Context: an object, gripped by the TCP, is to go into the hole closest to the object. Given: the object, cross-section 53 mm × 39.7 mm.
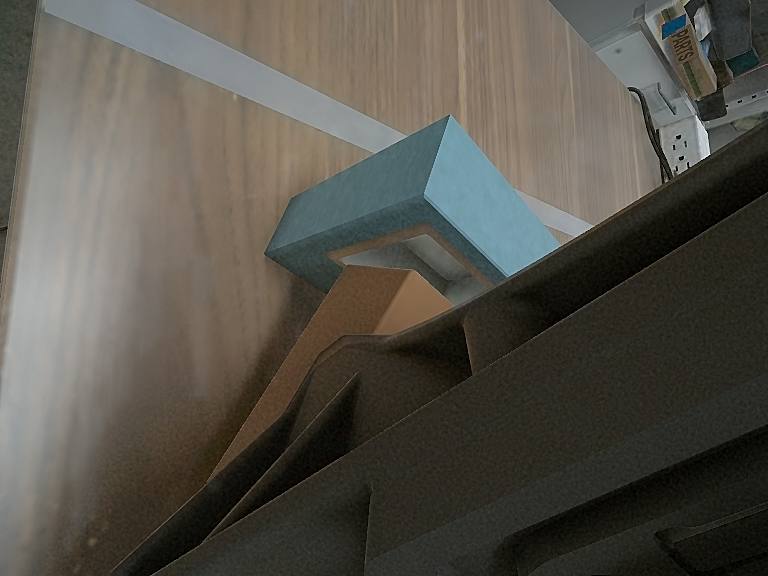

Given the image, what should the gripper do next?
Tilt the object's tail end 13° to the right and 8° nearer to the camera, pivoting on its leading end. Move the object 6 mm further from the camera. Then push it straight in.
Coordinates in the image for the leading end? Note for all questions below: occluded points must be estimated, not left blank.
[427, 308]
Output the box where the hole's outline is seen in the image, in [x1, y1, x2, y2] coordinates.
[337, 233, 525, 328]
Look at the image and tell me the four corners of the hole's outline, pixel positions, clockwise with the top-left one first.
[337, 258], [427, 233], [525, 322], [434, 328]
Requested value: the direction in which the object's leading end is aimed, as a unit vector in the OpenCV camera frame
[0.50, -0.83, 0.24]
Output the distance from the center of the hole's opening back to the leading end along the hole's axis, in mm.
10 mm
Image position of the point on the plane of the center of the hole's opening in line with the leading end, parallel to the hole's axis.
[435, 284]
